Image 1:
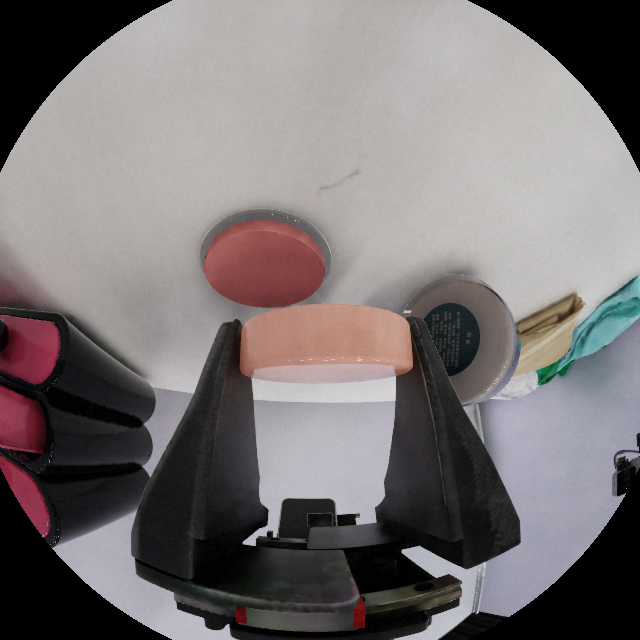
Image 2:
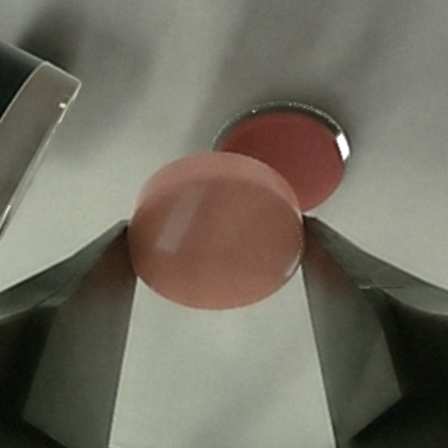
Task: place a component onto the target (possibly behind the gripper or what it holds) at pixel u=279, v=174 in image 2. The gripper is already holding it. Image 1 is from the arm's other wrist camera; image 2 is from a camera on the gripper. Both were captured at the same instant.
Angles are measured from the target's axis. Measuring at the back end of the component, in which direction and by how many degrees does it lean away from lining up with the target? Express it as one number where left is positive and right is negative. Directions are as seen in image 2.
-3°
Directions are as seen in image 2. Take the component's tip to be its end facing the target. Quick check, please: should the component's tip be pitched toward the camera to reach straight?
Yes
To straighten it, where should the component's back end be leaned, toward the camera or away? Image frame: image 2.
It should be leaned away from the camera.
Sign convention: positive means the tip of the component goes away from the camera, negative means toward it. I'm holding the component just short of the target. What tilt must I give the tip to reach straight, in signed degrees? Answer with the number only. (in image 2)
-8
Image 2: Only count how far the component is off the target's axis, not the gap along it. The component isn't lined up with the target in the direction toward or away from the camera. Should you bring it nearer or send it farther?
Farther
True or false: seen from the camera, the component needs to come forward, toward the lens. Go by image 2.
False
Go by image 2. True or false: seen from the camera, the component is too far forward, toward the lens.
True
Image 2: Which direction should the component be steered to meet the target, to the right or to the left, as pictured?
It should be steered to the right.
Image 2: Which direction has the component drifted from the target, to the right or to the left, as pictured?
It has drifted to the left.
